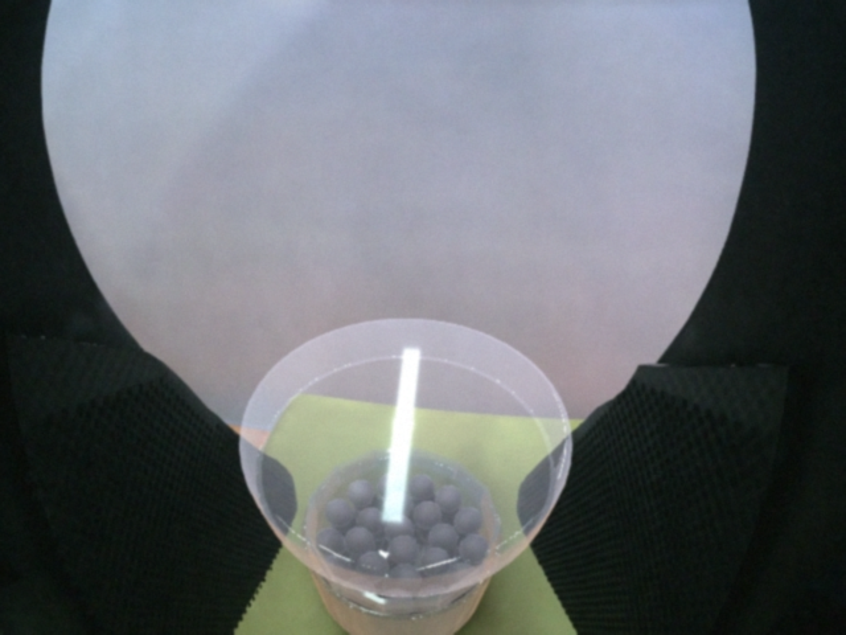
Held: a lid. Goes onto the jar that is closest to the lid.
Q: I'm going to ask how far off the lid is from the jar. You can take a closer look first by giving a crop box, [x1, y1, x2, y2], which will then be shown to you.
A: [200, 145, 690, 635]
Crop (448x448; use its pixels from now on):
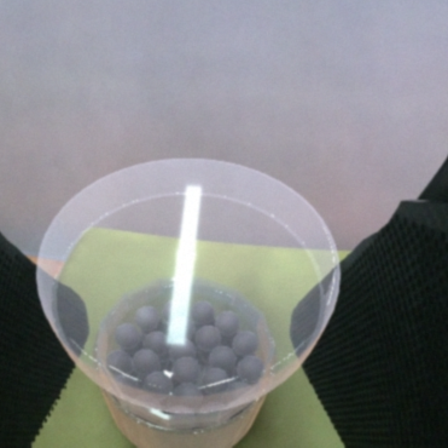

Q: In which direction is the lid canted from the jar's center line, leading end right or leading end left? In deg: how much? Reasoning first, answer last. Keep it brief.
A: Leading end at [188, 278]
10 mm back along its center line: [188, 247]
If it were straight, that would be at [189, 243]
The difference has a component of 1.2 px left
At about 5.12 px/mm, that's 1.2 / 5.12 = 0.2 mm
Its tail end leans asin(0.2 / 10) = 1° that way, so its leading end points right
Answer: Right, 1°

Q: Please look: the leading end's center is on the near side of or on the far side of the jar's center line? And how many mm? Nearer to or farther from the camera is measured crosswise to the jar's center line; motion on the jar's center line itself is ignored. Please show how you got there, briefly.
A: Leading end at [188, 278], jar at [184, 338]
Gap along the axis ≈ 34.2 mm
Pushed straight on, it lands at [186, 358]
Its miss has a component of 19.6 px to the near side
Scale that way ≈ 2.82 px/mm
Offset = 19.6 / 2.82 = 7.0 mm
Answer: Near side, 7.0 mm

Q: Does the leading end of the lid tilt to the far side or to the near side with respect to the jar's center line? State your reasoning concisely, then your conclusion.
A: Leading end at [188, 278]
10 mm back along its center line: [188, 247]
If it were straight, that would be at [189, 243]
The difference has a component of 3.6 px to the near side
At about 3.35 px/mm, that's 3.6 / 3.35 = 1.1 mm
Its tail end leans asin(1.1 / 10) = 6° that way, so its leading end points to the far side
Answer: Far side
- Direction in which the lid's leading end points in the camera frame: [-0.03, 0.84, 0.54]
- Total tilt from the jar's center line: 6°
